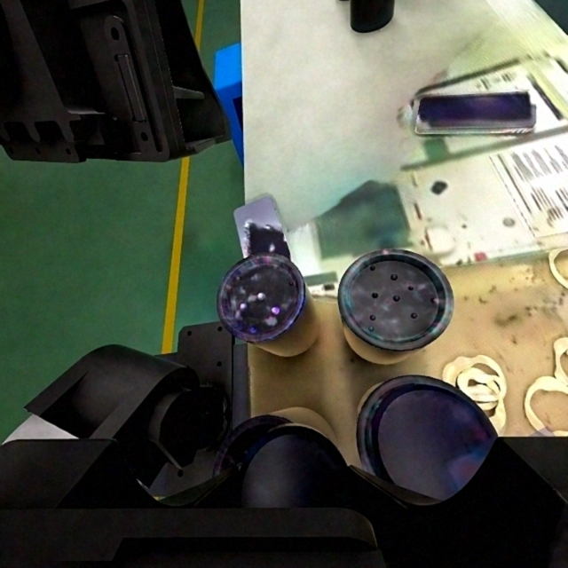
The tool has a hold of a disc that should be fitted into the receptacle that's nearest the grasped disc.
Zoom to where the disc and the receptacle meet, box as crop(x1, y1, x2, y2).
crop(100, 248, 420, 568)
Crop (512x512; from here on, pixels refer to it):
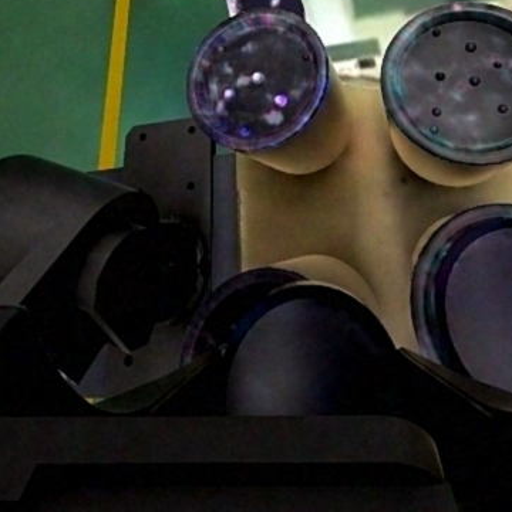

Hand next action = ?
Tilt the disc's rear end 14.2° left, pivoting on its leading end. Shift the disc 18.3 mm left and 3.9 mm down in the image. Then guide it straight in.
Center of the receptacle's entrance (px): (266, 378)
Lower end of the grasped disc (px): (310, 377)
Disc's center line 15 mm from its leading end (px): (311, 393)
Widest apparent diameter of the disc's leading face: 213 px
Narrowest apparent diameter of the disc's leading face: 173 px
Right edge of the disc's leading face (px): (396, 378)
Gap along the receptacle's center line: 9.0 mm
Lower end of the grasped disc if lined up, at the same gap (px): (258, 387)
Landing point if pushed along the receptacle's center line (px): (315, 369)
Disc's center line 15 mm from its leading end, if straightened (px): (299, 393)
